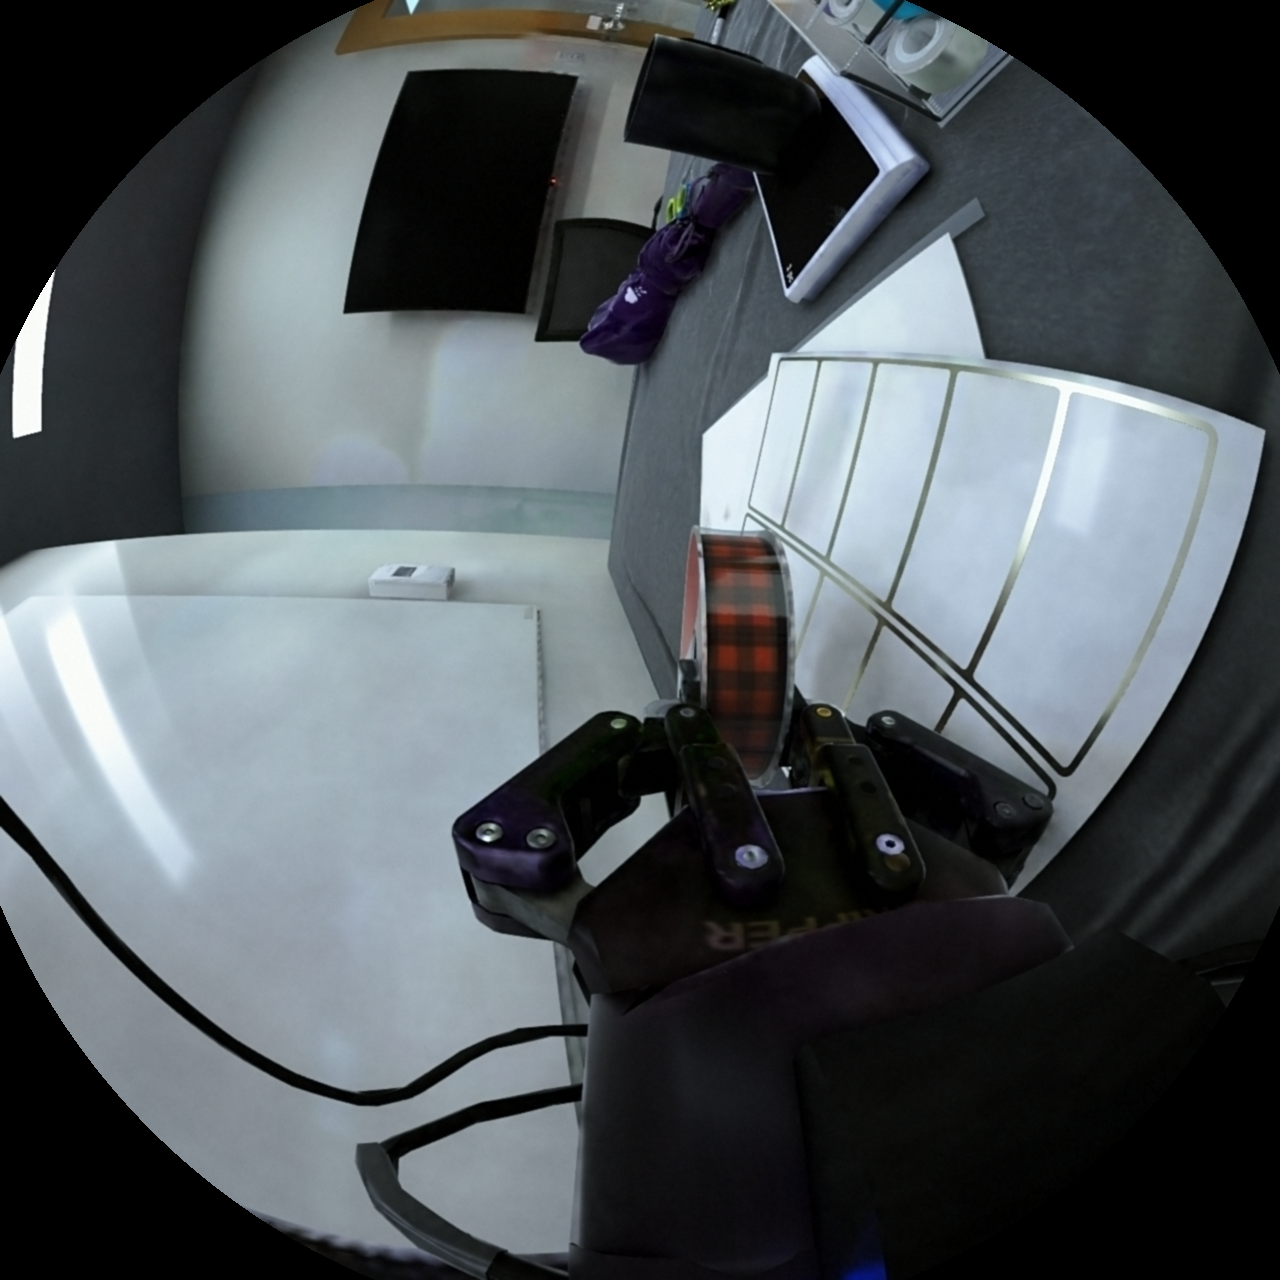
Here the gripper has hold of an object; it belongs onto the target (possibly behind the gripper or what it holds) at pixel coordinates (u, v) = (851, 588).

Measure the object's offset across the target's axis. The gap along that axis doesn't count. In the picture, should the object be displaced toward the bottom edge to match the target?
No
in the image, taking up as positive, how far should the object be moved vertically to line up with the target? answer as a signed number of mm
+31.5 mm
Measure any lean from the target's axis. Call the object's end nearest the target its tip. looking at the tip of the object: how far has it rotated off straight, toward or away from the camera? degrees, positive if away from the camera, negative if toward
-15°
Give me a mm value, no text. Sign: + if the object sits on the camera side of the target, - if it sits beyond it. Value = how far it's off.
9.2
